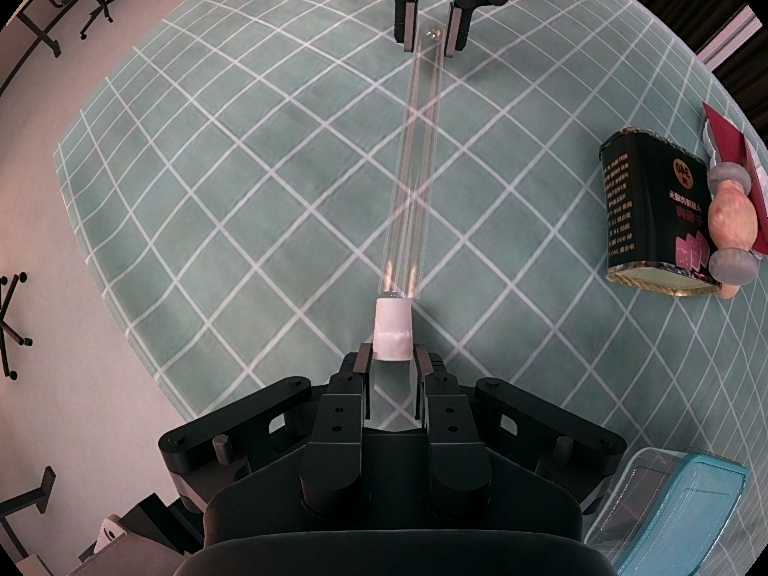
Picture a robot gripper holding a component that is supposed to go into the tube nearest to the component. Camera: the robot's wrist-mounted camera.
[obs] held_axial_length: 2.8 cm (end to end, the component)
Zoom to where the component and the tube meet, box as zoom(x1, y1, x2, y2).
zoom(320, 260, 440, 380)
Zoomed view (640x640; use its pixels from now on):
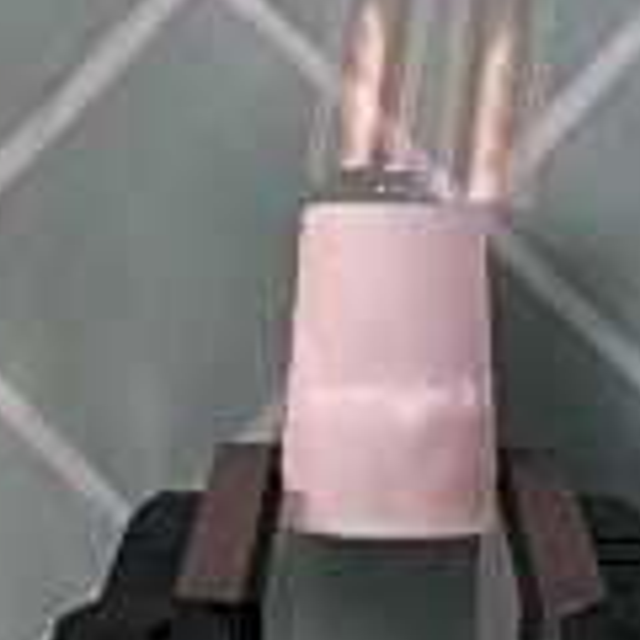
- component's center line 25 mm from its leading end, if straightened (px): (354, 488)
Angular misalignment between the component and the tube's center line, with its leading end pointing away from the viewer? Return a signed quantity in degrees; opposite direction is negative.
-1
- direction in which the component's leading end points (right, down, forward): [0.02, -1.00, 0.09]
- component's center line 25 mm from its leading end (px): (389, 490)
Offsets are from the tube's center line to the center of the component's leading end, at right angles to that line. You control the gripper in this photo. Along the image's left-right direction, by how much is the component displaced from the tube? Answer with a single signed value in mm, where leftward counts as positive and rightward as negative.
+1.9 mm
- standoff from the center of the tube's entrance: 1.8 mm
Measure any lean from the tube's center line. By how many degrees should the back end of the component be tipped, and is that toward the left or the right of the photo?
7°, toward the left.
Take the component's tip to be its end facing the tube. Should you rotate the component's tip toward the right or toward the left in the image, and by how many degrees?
Toward the right, 7°
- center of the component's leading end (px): (393, 207)
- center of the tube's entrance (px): (418, 189)
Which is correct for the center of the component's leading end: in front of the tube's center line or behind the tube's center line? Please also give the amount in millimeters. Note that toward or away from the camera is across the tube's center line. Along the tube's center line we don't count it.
Can't tell exactly from this view: probably between 19.0 mm in front and 4.0 mm behind. I'd look again from closer, or from another side.
